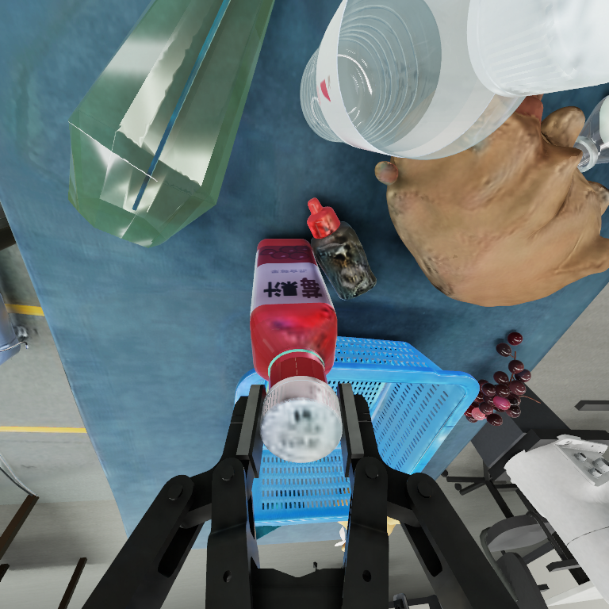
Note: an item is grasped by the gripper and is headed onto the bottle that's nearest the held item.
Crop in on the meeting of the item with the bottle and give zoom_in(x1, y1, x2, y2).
zoom_in(230, 300, 370, 440)
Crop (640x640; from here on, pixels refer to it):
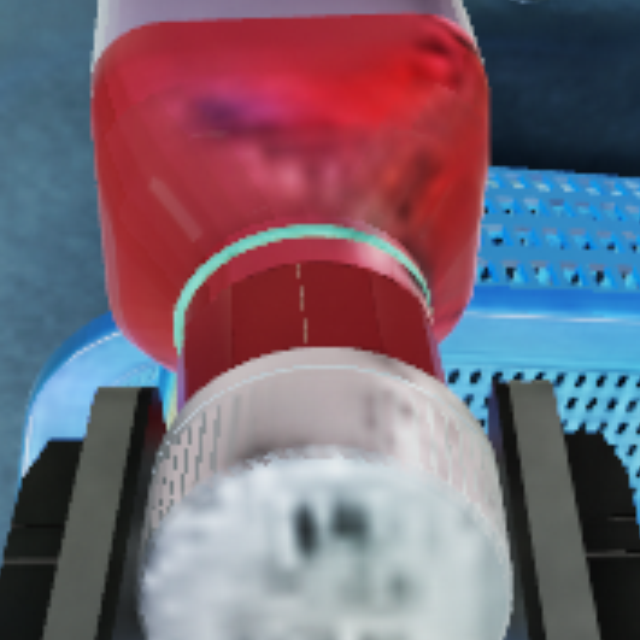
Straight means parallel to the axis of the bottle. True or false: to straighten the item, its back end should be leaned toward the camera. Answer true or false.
false
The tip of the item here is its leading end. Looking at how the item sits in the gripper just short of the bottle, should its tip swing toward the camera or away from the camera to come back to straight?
Its tip should swing 13.8° toward the camera.
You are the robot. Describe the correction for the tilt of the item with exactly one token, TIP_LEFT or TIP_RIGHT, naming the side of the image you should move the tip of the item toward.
TIP_LEFT
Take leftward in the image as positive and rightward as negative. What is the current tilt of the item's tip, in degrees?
-5.0°
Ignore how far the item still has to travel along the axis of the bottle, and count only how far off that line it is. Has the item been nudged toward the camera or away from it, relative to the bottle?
Toward it
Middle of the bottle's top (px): (316, 439)
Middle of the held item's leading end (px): (325, 495)
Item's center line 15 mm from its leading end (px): (324, 595)
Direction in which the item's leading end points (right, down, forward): [0.00, -0.34, 0.94]
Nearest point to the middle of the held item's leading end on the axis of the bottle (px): (323, 507)
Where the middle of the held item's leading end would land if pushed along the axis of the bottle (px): (318, 427)
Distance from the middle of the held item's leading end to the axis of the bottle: 2.2 mm
